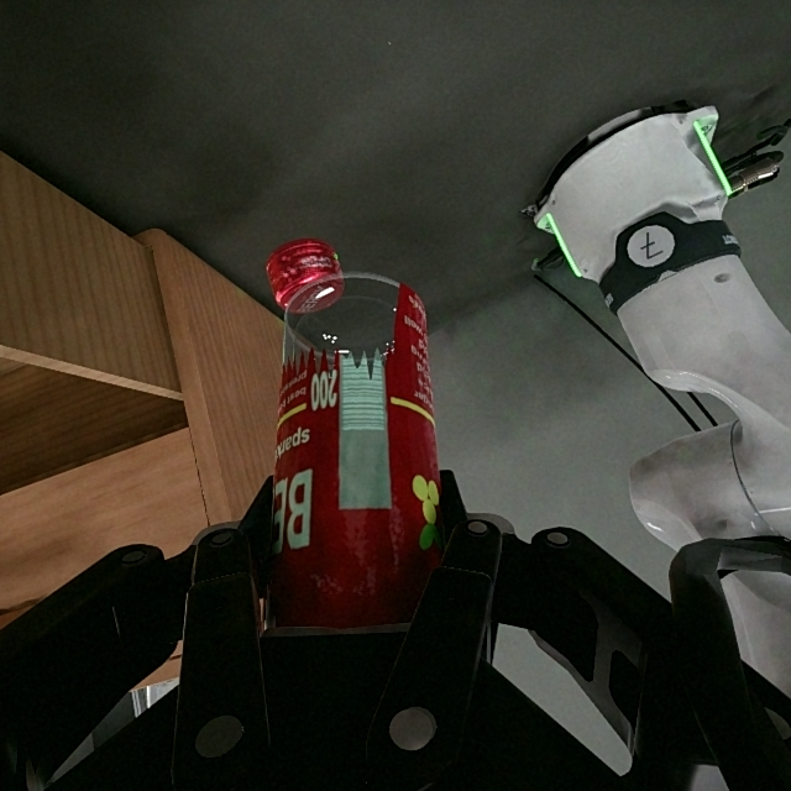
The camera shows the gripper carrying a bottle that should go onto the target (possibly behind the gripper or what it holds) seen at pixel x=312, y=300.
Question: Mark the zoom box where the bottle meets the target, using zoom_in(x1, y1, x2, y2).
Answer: zoom_in(120, 250, 450, 580)
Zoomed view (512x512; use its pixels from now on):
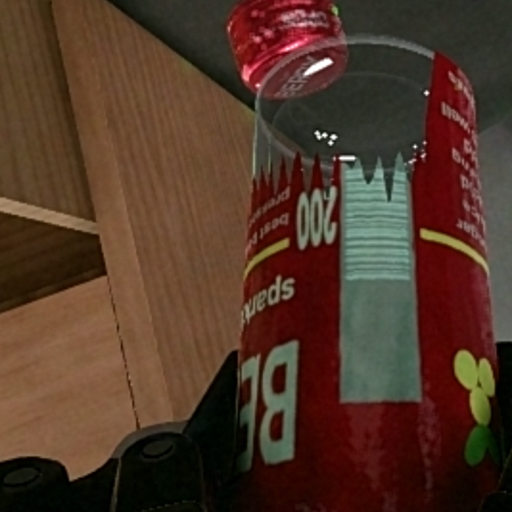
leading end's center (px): [365, 101]
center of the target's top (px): [299, 78]
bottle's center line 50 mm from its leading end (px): [367, 279]
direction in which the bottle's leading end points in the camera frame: [-0.05, -0.87, 0.49]
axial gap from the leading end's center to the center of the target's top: 10.1 mm
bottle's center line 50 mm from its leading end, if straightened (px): [424, 288]
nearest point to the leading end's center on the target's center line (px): [310, 114]
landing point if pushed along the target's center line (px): [354, 65]
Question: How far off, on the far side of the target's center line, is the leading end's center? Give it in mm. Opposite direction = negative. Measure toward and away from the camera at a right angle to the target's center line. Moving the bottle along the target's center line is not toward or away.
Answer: 1.6
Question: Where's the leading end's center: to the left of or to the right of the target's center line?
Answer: right
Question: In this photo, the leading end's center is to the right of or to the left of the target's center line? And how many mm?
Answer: right, 14.3 mm
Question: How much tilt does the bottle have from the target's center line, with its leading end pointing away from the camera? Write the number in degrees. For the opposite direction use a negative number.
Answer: 17
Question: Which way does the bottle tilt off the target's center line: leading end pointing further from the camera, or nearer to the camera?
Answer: further
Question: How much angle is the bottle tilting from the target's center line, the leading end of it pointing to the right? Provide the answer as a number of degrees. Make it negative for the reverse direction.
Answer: 14
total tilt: 22 degrees
